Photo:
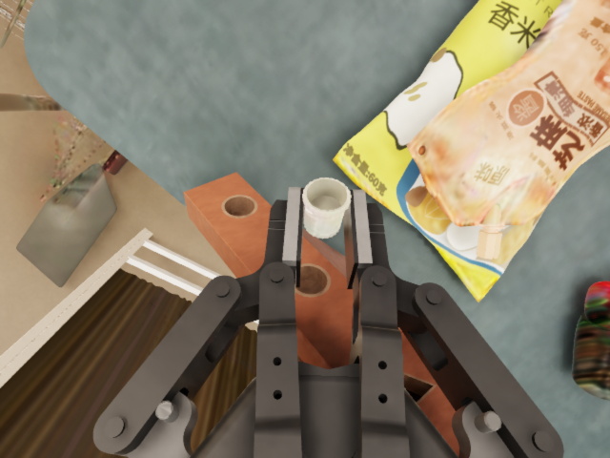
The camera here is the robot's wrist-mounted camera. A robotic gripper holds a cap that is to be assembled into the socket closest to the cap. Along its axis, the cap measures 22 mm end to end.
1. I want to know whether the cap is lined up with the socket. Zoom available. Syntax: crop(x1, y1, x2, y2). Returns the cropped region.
crop(220, 140, 410, 330)
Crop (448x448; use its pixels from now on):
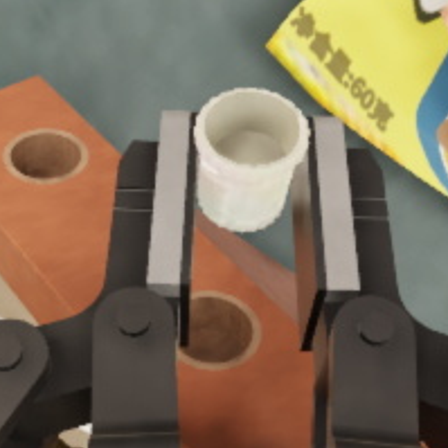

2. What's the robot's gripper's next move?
Swing the cap's back end 10° to the far side, pivoting on its leading end. Shift the cap 3 mm left and 4 mm to the near side. Then push it straight in.
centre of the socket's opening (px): (210, 328)
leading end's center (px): (240, 201)
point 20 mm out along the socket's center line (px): (217, 267)
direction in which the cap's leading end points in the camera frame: [-0.03, 0.58, 0.82]
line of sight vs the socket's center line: 38°
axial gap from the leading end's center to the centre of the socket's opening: 35 mm
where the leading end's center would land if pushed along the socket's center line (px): (226, 315)
